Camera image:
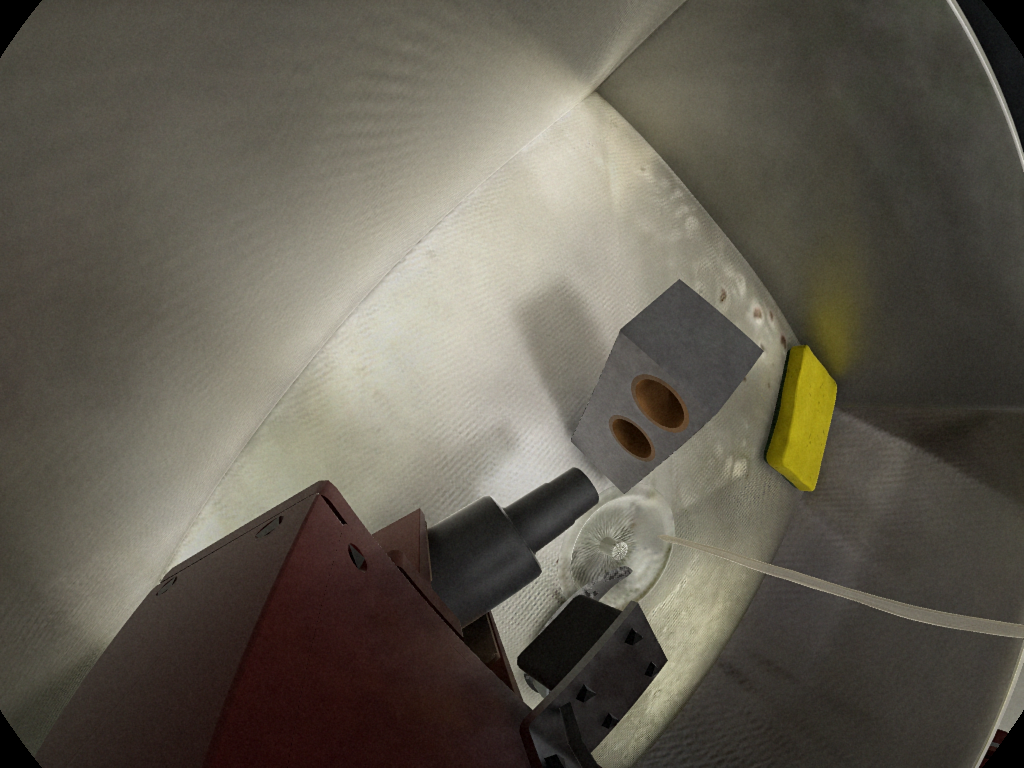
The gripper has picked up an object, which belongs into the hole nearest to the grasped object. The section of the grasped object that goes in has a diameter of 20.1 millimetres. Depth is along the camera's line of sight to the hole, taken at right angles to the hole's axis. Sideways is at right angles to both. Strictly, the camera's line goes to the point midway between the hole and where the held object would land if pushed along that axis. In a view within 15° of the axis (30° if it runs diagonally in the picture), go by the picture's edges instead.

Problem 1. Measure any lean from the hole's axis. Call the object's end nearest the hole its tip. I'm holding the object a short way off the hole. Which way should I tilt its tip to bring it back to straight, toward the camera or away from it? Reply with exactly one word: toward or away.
away
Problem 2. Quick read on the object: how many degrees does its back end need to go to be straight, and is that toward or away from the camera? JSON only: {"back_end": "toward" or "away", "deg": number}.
{"back_end": "toward", "deg": 4}
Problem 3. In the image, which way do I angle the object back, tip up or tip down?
Tip up
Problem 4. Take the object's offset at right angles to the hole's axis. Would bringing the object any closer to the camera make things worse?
Yes
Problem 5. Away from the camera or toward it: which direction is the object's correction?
Away from the camera.
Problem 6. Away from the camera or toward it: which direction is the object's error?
Toward the camera.
